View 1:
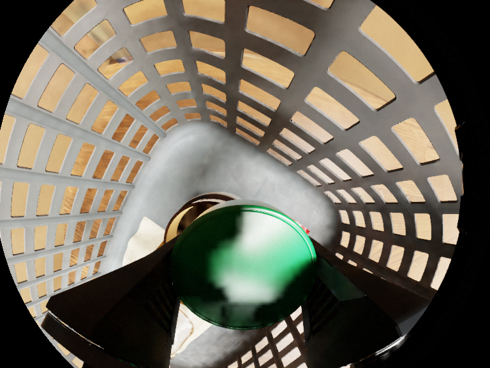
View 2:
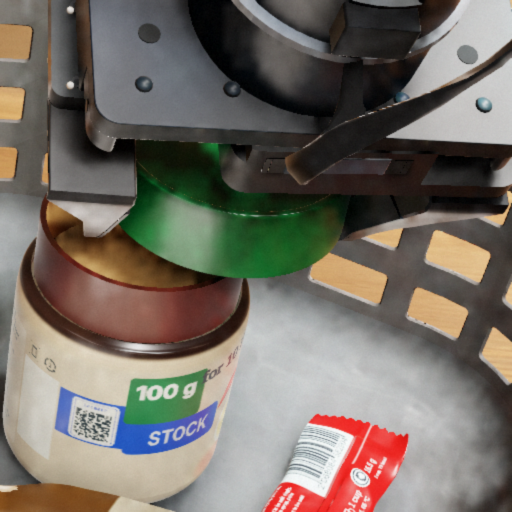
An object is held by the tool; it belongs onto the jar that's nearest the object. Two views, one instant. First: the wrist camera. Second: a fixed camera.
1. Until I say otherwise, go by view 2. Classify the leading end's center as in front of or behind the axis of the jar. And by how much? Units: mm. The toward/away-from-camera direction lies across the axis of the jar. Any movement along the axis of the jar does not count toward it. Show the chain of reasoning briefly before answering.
View 2: leading end at (224, 199), jar at (146, 223)
View 1: leading end at (243, 261), jar at (209, 250)
Let g be the gap along the axis, d the offset away from view 2's camera, and s the offset to the right in view 2
s ≈ 19.8 mm
In view 2 it looks 10.3 mm out along the axis: 0.8 g + 0.6 d - 0.02 s = 10.3
In view 1 it looks -2.3 mm out along the axis: 0.39 g - 0.91 d - 0.15 s = -2.3
Solving: g = 10.5 mm, d = 3.8 mm
Final answer: 3.8 mm behind
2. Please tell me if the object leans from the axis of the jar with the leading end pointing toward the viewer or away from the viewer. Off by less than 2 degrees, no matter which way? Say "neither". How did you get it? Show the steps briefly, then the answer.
If it were straight, the object would be seen about 55° from end-on
It's seen about 54° from end-on
Its tail end leans 55 - 54 = 1° toward the viewer, so its leading end points away from the viewer
Final answer: neither
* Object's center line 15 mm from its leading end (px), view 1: (243, 274)
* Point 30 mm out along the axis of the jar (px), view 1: (197, 273)
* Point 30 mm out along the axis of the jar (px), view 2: (162, 134)
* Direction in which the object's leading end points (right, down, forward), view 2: [-0.18, 0.76, 0.62]
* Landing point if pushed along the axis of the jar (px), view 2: (218, 229)
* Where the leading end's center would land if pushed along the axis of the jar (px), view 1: (242, 254)
